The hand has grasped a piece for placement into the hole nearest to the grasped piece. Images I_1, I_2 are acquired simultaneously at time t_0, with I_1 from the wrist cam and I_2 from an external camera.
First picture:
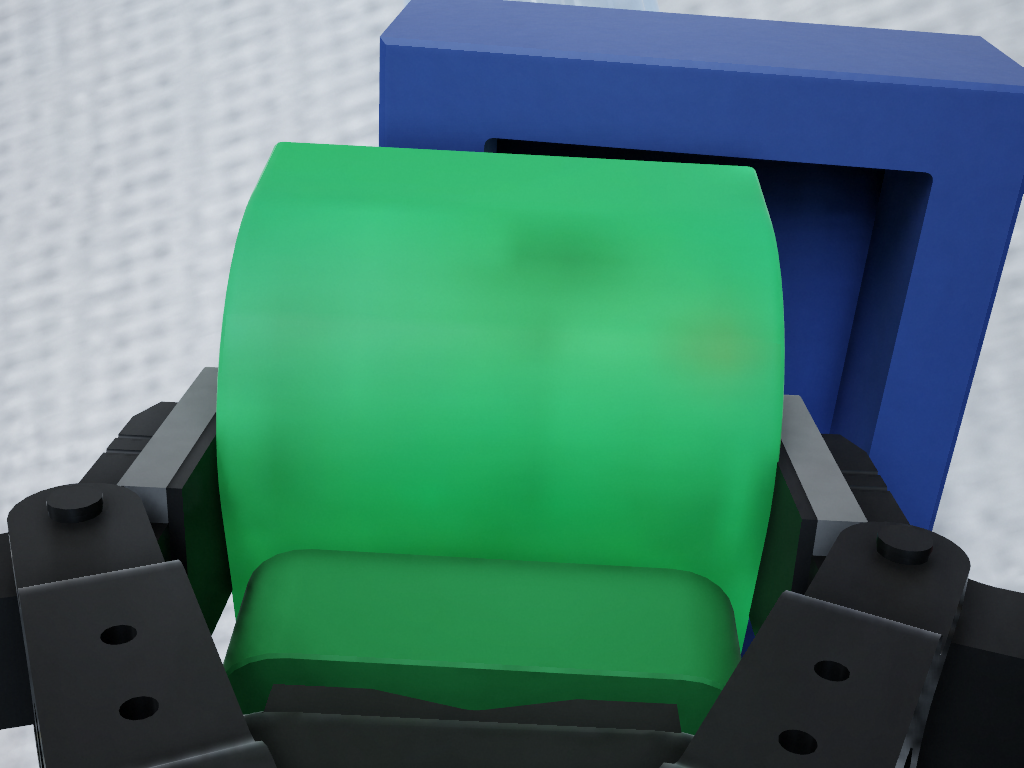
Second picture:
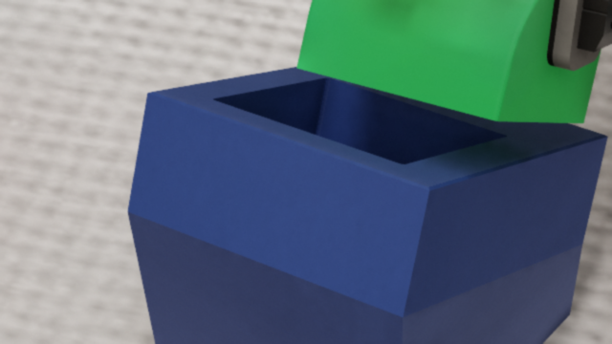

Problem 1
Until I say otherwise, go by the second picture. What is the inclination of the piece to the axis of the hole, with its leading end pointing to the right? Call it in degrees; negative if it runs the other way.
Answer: -1

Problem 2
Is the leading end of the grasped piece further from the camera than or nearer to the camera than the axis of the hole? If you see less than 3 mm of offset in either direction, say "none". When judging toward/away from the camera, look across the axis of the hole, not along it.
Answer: Nearer

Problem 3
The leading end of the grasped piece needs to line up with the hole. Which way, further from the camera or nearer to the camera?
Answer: Further

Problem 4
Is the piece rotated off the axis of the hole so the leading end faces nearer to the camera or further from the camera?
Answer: Nearer

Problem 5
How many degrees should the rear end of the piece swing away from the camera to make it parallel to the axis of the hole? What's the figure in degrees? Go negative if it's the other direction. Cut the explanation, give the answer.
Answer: -8

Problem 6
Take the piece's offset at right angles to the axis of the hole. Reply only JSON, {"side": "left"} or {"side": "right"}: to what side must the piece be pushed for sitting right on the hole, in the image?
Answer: {"side": "left"}

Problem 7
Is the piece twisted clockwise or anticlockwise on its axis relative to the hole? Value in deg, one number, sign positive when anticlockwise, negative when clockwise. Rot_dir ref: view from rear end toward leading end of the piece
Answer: 1
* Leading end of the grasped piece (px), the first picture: (505, 355)
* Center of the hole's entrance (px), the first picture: (679, 356)
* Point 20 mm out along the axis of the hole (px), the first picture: (687, 418)
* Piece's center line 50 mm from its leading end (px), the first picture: (488, 611)
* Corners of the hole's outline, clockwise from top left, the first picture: (484, 137), (934, 173), (848, 544), (465, 509)
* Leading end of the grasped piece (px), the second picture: (443, 96)
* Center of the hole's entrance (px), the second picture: (362, 118)
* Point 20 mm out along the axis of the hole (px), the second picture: (376, 51)
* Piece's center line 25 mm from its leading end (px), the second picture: (463, 8)
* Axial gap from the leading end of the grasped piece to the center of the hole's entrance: 14.7 mm
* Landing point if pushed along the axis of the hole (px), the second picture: (432, 146)
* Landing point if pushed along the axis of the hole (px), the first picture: (513, 313)
